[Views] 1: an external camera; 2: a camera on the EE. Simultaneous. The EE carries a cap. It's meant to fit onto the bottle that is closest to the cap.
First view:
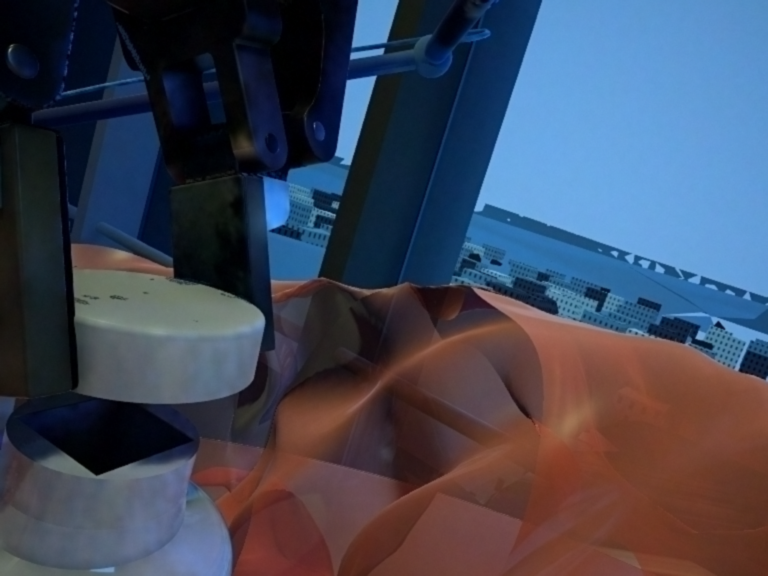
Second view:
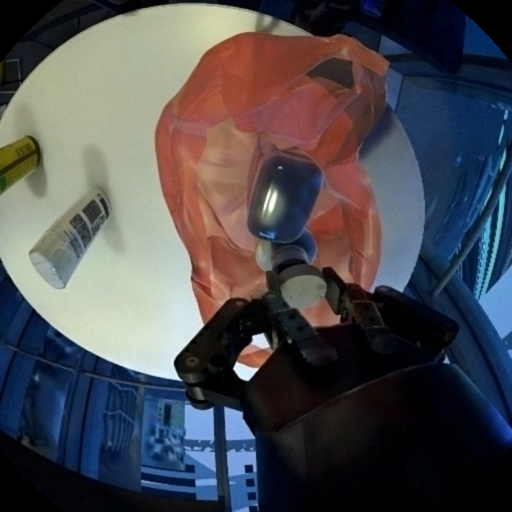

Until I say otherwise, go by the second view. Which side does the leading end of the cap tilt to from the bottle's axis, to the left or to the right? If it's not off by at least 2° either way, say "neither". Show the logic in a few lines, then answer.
Leading end at (299, 283)
10 mm back along its center line: (301, 292)
If it were straight, that would be at (302, 293)
The difference has a component of 0.1 px to the left
At about 1.33 px/mm, that's 0.1 / 1.33 = 0.1 mm
Its back end leans asin(0.1 / 10) = 1° that way, so its leading end points to the right
Answer: neither
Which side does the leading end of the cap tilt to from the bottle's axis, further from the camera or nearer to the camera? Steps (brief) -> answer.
If it were straight, the cap would be seen about 51° from end-on
It's seen about 47° from end-on
Its back end leans 51 - 47 = 4° nearer to the camera, so its leading end points further from the camera
Answer: Further
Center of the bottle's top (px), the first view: (110, 428)
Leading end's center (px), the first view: (143, 357)
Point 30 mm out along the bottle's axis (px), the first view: (150, 268)
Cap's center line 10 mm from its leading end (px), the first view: (153, 304)
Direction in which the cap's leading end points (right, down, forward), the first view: [-0.23, 0.96, 0.15]
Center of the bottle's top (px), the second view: (291, 272)
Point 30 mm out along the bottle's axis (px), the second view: (298, 302)
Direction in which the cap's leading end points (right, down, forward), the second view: [-0.04, -0.61, 0.79]
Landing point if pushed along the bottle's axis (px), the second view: (296, 271)
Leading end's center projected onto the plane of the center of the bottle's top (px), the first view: (127, 422)
